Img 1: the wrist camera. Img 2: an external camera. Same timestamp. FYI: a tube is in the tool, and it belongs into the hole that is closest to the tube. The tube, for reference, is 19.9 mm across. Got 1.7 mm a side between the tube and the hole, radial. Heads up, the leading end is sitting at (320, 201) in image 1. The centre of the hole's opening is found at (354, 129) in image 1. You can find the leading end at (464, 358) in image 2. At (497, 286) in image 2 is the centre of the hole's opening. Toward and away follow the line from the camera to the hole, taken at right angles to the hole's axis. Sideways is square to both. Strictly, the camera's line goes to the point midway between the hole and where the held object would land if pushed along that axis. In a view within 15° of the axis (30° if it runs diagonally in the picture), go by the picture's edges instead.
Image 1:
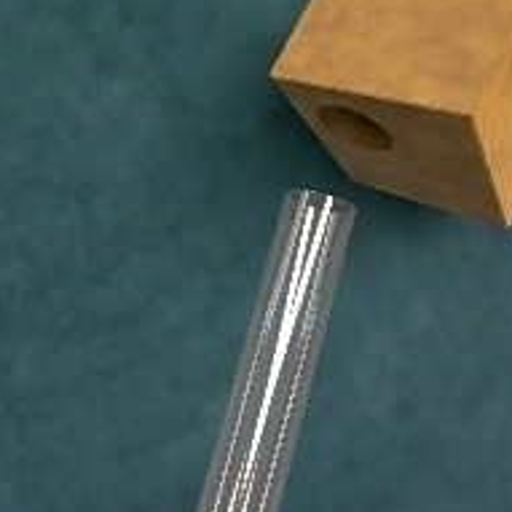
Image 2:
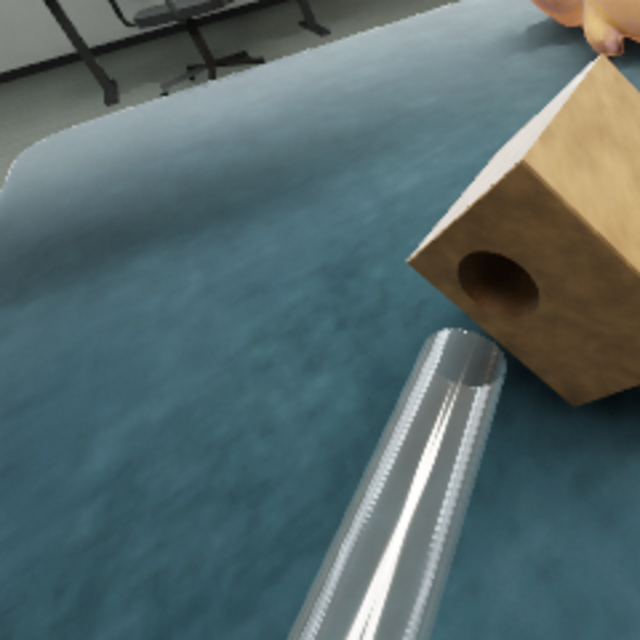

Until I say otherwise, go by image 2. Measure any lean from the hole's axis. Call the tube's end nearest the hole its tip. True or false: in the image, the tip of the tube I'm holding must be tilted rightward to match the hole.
True

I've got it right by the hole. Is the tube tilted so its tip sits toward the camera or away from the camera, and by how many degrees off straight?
Tip away from the camera, 8.6°

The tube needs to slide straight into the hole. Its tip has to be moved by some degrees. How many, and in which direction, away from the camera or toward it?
8.6 degrees, toward the camera.
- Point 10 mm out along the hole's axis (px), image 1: (338, 160)
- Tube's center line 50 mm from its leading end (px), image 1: (271, 384)
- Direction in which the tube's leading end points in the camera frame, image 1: [0.28, -0.94, 0.18]
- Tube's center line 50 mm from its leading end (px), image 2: (371, 609)
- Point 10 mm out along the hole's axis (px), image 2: (480, 314)
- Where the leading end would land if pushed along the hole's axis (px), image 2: (503, 293)
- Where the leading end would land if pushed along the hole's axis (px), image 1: (356, 133)

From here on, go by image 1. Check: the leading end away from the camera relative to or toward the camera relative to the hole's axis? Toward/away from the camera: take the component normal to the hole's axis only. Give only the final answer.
Away
